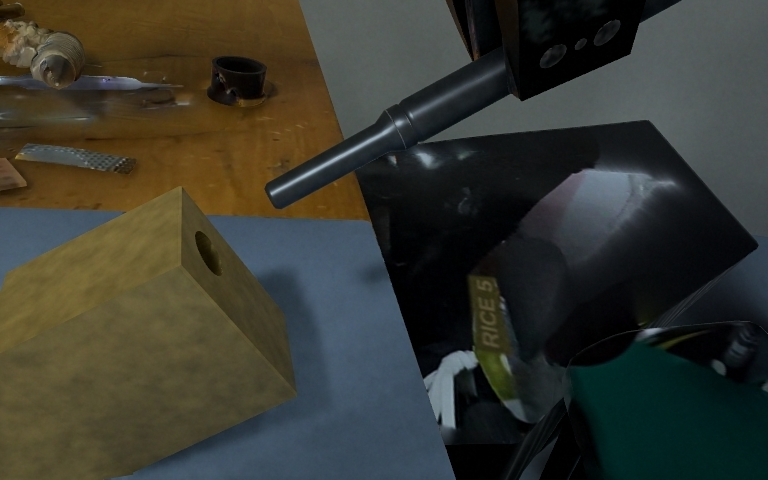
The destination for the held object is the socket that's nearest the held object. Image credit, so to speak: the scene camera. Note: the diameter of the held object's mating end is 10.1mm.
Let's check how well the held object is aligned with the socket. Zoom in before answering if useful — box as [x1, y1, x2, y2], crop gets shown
[130, 90, 440, 400]
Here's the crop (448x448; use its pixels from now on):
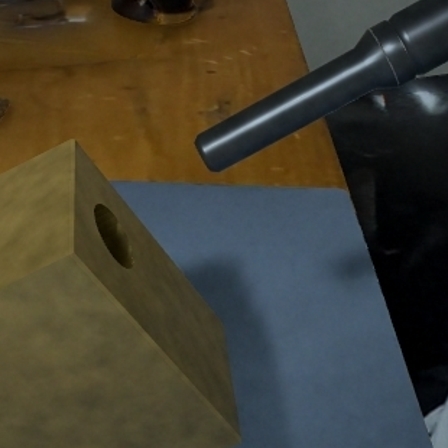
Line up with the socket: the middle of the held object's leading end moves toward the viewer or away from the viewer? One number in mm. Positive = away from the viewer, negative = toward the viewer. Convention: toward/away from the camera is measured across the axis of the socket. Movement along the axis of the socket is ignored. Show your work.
Leading end at (202, 156), socket at (114, 236)
Gap along the axis ≈ 17.2 mm
Pushed straight in, it lands at (103, 205)
Its miss has a component of 4.0 px away from the viewer
Scale that way ≈ 2.13 px/mm
Offset = 4.0 / 2.13 = 1.9 mm
Final answer: -1.9
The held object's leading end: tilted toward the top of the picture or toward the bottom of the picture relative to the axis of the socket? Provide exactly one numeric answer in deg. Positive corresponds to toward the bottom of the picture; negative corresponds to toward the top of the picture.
+2
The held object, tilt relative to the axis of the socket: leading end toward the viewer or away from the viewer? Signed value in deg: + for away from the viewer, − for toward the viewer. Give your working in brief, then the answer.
If it were straight, the held object would be seen about 78° from end-on
It's seen about 84° from end-on
Its tail end leans 84 - 78 = 6° away from the viewer, so its leading end points toward the viewer
Final answer: -6
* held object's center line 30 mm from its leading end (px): (376, 62)
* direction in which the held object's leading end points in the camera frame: [-0.88, 0.48, -0.02]
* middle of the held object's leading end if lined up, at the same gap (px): (215, 186)
